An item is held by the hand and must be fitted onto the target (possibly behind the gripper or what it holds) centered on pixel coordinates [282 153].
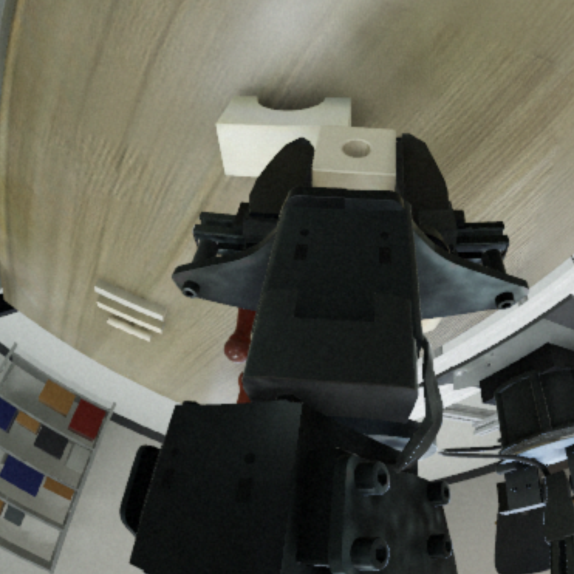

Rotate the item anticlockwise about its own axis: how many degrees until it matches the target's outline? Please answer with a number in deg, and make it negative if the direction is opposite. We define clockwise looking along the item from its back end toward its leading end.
3
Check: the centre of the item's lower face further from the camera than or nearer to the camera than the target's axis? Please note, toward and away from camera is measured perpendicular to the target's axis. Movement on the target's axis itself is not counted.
Nearer
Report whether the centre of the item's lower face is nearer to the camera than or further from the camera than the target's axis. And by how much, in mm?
15.6 mm nearer
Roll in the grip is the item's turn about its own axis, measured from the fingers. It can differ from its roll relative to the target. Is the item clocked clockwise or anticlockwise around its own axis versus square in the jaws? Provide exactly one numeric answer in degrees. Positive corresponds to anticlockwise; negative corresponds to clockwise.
-3
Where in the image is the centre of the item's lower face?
(356, 154)
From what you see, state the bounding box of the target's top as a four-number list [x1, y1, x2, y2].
[215, 123, 348, 181]
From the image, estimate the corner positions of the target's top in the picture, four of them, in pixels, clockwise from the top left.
(215, 123), (348, 127), (348, 181), (225, 175)
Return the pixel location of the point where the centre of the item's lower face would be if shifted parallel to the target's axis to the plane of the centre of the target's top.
(357, 140)
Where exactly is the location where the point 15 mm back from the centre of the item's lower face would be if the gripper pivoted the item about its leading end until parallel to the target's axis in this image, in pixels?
(354, 176)
